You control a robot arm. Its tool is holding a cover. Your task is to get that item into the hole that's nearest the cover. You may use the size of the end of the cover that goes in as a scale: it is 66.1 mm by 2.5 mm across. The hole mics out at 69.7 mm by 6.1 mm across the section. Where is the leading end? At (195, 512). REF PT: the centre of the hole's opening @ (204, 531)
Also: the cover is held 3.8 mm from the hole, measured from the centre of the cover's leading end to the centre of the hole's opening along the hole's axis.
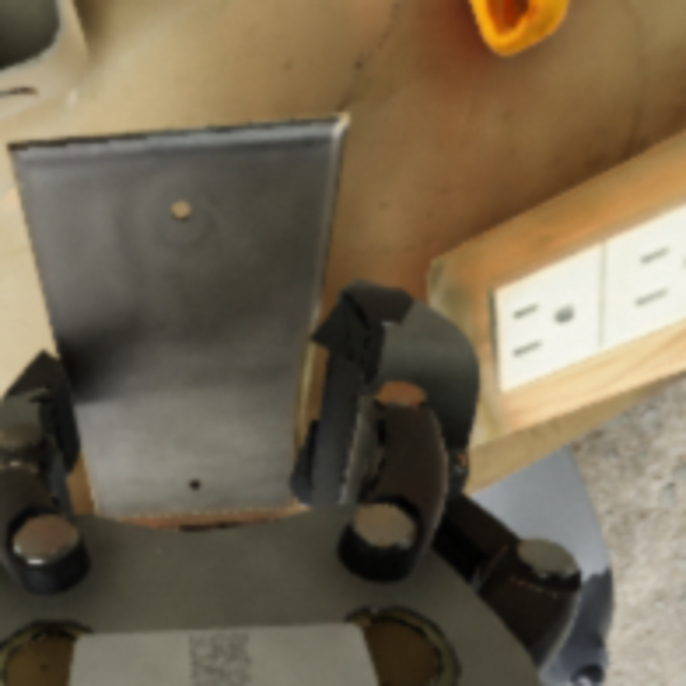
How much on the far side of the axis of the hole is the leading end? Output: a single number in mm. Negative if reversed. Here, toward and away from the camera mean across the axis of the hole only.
5.4
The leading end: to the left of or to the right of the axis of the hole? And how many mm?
Left, 2.8 mm
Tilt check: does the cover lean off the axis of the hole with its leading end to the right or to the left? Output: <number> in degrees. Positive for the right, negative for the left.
0
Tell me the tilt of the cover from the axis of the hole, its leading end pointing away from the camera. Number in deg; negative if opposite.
0
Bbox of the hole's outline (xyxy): [100, 517, 308, 546]
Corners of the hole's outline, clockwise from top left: (101, 532), (304, 517), (308, 531), (100, 546)
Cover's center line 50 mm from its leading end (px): (190, 389)
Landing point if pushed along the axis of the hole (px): (195, 520)
